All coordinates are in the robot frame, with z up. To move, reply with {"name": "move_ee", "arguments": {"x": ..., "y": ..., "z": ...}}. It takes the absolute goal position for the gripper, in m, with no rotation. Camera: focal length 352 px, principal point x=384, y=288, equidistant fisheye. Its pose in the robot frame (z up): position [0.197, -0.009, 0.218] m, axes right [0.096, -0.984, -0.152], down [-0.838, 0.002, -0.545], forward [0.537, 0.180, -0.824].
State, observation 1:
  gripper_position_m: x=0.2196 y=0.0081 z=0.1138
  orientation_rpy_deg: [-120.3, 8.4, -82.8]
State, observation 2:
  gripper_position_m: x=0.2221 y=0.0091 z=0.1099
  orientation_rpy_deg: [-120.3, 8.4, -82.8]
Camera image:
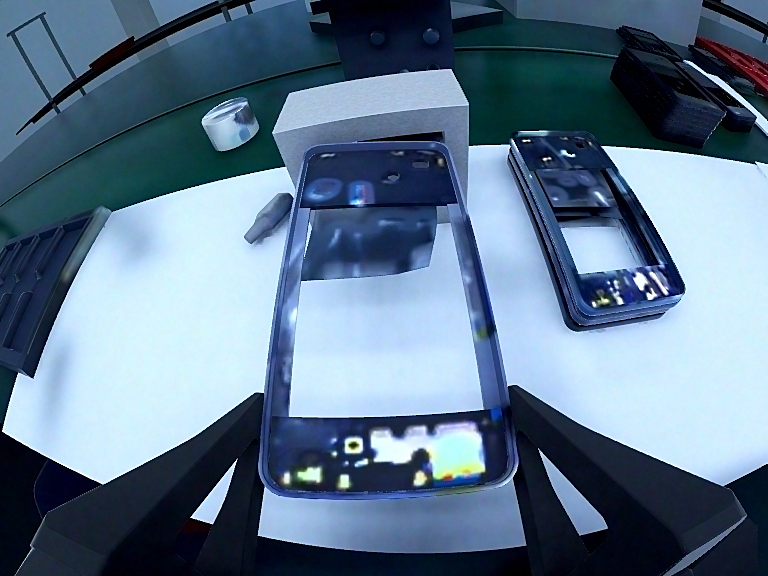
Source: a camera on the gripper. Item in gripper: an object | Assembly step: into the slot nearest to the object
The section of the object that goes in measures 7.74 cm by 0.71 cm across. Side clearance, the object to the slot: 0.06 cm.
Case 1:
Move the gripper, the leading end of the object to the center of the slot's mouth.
{"name": "move_ee", "arguments": {"x": 0.2295, "y": 0.0108, "z": 0.1061}}
